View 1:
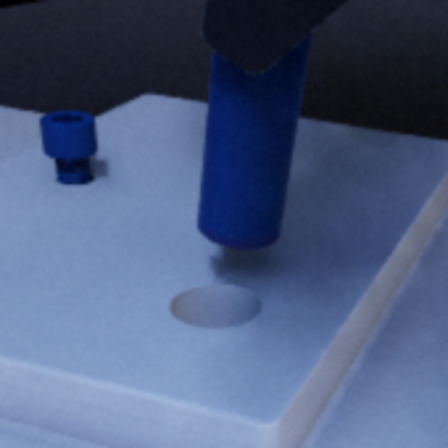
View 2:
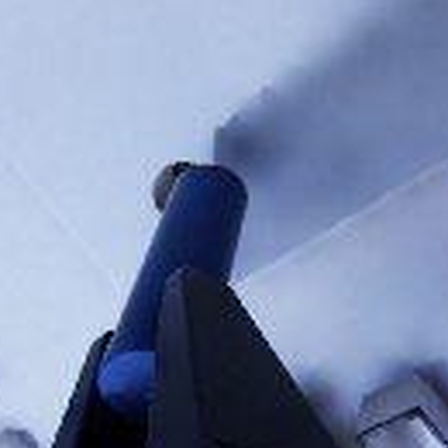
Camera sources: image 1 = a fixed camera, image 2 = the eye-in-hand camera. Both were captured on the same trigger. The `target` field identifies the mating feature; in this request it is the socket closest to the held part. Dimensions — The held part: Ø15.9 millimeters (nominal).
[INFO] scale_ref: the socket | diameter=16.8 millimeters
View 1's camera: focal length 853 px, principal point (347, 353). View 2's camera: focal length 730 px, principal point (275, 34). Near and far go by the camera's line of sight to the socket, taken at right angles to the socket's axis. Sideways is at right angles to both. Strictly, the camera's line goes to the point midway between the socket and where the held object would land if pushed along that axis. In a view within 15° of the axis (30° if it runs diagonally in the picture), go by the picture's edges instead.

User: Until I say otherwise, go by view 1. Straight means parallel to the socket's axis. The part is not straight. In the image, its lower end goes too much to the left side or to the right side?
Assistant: left

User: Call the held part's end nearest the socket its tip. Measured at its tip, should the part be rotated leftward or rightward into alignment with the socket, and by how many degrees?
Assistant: Rightward, 6°

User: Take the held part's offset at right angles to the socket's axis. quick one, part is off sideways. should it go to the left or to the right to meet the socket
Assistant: to the left

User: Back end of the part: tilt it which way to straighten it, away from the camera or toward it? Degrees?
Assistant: Away from the camera, 4°

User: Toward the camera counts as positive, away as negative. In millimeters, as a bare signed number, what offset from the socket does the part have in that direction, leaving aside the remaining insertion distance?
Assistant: -9.9

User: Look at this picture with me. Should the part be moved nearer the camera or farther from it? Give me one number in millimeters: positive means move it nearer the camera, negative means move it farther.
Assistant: +9.9 mm
